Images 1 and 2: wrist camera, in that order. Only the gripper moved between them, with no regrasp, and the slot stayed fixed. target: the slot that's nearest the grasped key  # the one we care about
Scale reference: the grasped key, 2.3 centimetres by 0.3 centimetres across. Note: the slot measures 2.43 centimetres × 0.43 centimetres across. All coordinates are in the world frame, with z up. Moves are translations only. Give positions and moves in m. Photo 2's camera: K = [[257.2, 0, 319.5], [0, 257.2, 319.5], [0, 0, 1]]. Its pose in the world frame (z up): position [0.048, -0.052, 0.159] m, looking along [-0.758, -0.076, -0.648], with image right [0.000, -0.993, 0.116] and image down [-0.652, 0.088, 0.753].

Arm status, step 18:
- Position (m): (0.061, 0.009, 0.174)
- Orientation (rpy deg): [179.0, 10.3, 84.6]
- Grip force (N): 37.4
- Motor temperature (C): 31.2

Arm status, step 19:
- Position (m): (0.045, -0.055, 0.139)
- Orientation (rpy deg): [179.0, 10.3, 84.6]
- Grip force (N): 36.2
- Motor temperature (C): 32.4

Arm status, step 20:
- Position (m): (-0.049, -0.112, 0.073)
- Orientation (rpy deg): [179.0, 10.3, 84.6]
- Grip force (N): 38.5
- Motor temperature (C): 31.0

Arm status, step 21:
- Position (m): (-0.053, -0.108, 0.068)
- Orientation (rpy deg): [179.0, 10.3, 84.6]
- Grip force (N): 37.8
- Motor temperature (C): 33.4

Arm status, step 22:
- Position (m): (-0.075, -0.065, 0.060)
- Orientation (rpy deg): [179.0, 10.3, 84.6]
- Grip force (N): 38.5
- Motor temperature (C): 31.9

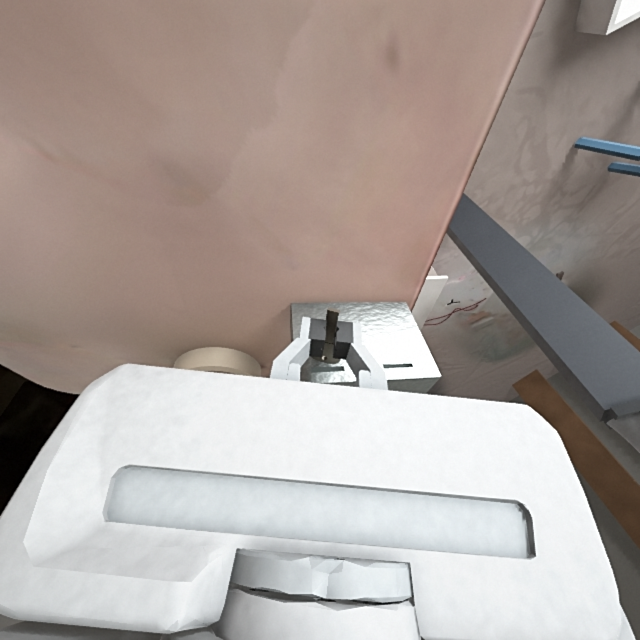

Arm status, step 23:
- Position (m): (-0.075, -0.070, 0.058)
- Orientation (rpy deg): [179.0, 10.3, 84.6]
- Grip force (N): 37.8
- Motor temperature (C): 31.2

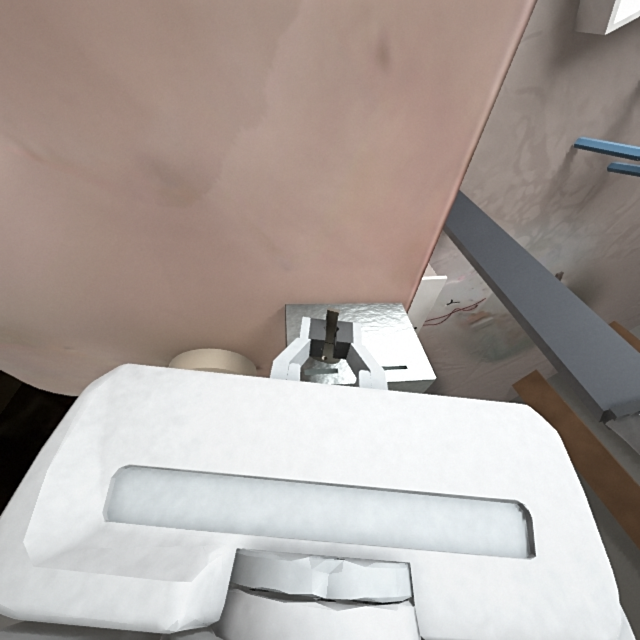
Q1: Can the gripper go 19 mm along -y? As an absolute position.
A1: (-0.075, -0.089, 0.058)

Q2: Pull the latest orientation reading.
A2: [179.0, 10.3, 84.6]

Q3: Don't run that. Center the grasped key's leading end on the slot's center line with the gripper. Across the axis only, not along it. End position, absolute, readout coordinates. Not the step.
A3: (-0.075, -0.068, 0.066)

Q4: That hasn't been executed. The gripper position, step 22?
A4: (-0.075, -0.065, 0.060)
